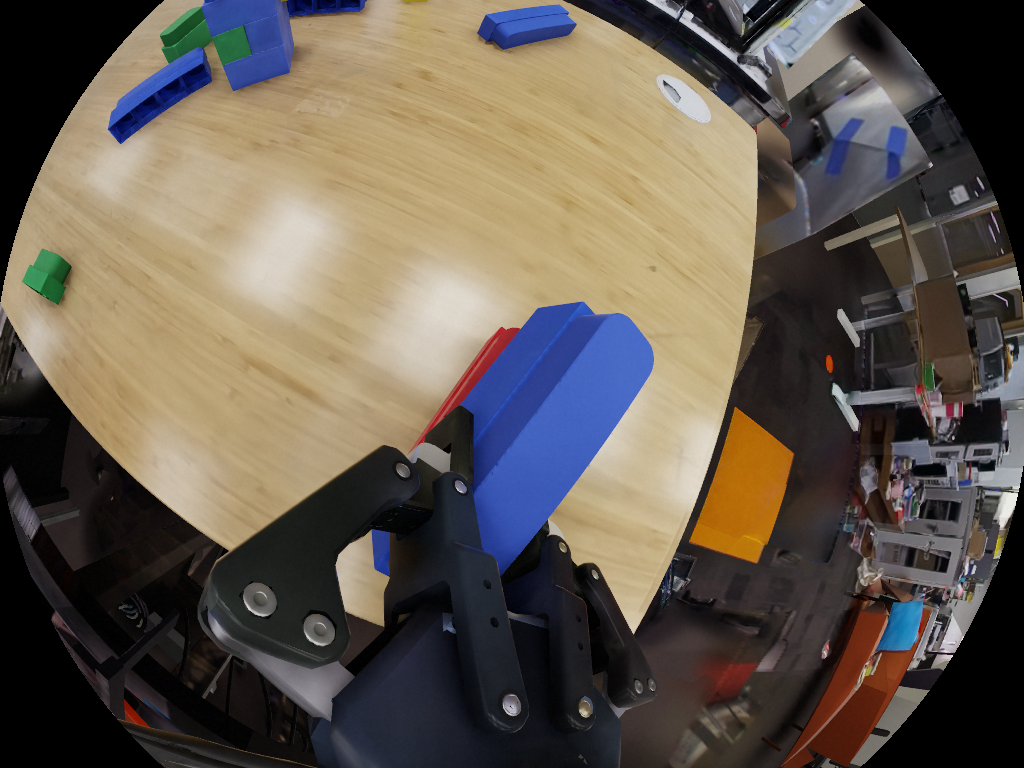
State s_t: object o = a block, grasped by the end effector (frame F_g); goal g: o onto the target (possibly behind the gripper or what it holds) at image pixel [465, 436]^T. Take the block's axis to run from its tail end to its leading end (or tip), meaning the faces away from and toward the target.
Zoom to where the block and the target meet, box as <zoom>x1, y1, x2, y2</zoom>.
<zoom>270, 300, 620, 650</zoom>
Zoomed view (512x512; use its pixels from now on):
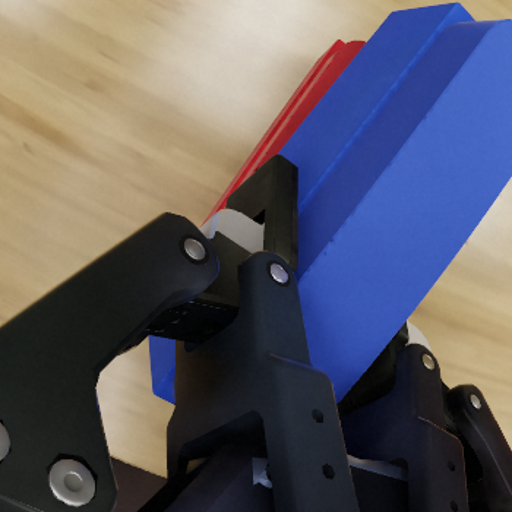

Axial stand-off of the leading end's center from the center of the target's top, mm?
Unclear when looking along the axis: about 2 to 21 mm. A look from the side would settle it.

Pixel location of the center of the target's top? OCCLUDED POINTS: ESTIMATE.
(285, 199)

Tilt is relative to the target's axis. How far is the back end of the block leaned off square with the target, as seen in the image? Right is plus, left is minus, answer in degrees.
7.4°

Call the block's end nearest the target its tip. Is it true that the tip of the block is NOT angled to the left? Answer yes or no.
no

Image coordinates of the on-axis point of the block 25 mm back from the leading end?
(332, 220)

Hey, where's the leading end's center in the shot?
(304, 196)

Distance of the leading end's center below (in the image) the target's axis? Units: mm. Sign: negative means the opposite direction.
-1.7

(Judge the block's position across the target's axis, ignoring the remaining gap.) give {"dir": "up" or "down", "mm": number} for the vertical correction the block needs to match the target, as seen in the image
{"dir": "down", "mm": 1.7}

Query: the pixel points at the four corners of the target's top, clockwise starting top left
(352, 29), (416, 78), (221, 369), (148, 324)

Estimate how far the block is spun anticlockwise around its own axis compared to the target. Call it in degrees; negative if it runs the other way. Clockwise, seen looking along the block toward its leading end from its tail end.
-2.6

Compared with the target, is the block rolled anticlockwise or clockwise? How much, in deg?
2.6° clockwise

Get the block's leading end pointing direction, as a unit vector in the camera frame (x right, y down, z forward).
[-0.38, -0.12, 0.92]

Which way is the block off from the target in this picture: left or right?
right

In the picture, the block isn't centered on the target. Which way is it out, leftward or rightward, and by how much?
Rightward, 4.4 mm

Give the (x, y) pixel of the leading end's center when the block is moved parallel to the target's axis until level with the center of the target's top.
(298, 194)

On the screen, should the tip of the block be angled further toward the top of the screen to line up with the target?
No

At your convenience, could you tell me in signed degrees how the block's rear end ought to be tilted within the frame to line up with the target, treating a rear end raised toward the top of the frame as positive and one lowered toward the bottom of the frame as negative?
+11.5°

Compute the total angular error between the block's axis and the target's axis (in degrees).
13.7
